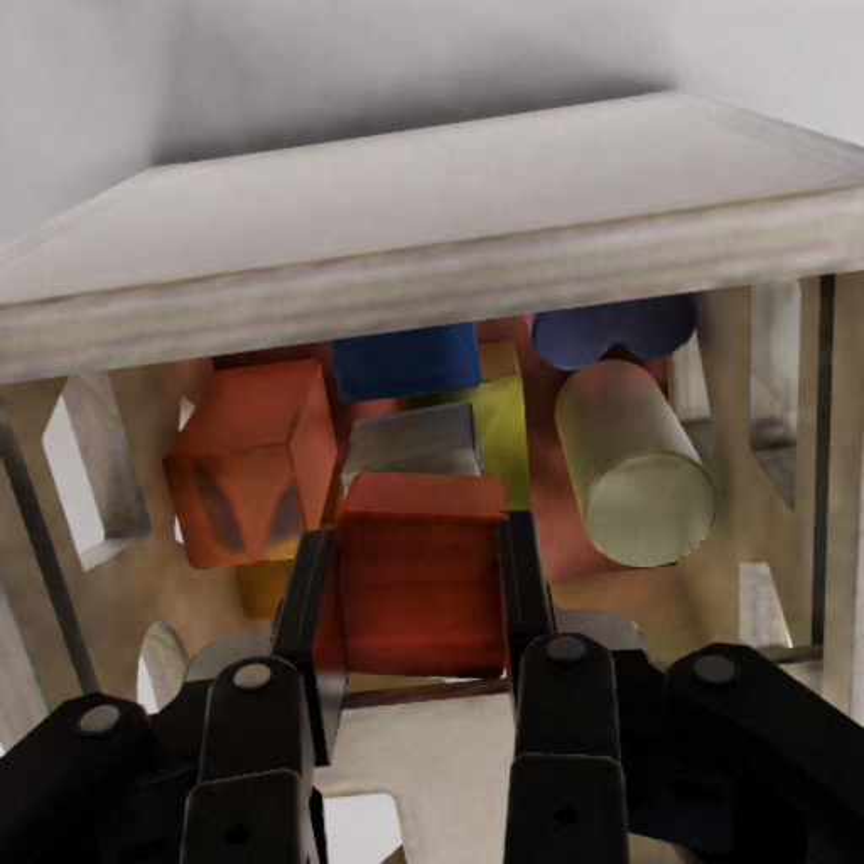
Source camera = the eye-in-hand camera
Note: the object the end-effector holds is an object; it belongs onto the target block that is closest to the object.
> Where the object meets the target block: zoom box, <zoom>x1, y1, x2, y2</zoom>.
<zoom>260, 380, 550, 670</zoom>
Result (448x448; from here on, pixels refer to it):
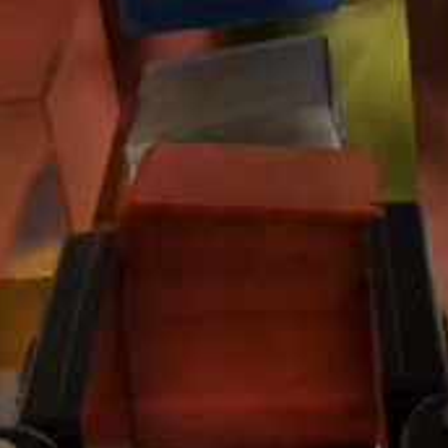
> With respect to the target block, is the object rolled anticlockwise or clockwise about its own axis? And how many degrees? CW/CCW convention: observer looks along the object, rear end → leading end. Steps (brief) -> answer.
Across its leading end, its midline runs from [143, 249] to [372, 258]
Matched to the target block, that would run from [145, 274] to [371, 233]
So it's rolled about 13° clockwise
=> clockwise, 13 degrees
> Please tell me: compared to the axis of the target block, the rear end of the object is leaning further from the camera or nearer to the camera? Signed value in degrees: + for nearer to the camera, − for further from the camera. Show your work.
If it were straight, the object would be seen about 30° from end-on
It's seen about 19° from end-on
Its rear end leans 30 - 19 = 11° nearer to the camera, so its leading end points further from the camera
=> 11
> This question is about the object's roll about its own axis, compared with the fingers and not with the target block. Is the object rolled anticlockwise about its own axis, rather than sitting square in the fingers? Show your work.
Across its leading end, its midline runs from [143, 249] to [372, 258]
Square in the fingers, that would run from [143, 262] to [372, 246]
So it's rolled about 7° clockwise
=> no
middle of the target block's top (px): [239, 182]
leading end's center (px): [257, 254]
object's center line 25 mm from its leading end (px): [251, 325]
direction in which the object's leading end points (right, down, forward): [0.03, -0.20, 0.98]
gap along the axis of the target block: 19.7 mm
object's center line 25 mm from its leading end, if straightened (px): [254, 367]
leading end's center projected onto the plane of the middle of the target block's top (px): [260, 182]
